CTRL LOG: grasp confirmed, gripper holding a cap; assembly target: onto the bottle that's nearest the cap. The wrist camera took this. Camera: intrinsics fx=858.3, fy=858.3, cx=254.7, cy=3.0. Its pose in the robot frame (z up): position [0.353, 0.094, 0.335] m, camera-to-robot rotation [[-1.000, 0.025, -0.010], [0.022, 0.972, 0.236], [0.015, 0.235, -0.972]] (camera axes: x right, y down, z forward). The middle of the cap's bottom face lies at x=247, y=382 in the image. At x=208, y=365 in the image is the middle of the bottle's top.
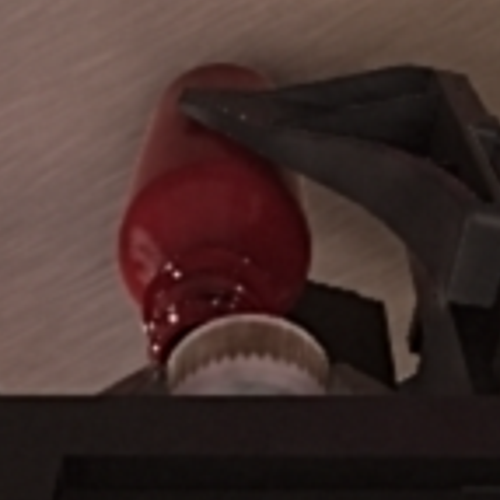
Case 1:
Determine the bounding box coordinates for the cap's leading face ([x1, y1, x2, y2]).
[165, 313, 330, 446]
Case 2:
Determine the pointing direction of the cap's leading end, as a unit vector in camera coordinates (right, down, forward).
[-0.02, -0.32, 0.95]
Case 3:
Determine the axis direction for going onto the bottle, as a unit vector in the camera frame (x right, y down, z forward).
[-0.02, -0.24, 0.97]
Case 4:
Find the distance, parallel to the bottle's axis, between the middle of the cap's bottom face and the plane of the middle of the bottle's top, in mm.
28 mm
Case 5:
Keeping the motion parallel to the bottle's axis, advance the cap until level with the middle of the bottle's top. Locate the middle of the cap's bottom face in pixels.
x=247, y=295
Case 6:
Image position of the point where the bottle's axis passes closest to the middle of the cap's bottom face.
x=202, y=462
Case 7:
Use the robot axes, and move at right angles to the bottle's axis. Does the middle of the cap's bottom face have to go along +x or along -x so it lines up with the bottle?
+x
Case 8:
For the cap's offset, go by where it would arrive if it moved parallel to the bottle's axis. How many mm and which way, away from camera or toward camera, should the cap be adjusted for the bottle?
17 mm away from the camera.
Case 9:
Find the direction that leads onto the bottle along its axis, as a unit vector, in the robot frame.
[0.00, 0.00, -1.00]
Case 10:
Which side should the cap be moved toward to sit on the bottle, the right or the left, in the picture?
left
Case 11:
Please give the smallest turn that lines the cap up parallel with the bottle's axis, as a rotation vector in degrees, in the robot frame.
[5, 0, 0]
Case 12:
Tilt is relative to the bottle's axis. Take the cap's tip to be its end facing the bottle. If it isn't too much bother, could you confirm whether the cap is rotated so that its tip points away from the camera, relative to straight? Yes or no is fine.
No
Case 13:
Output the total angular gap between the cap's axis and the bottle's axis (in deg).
5°
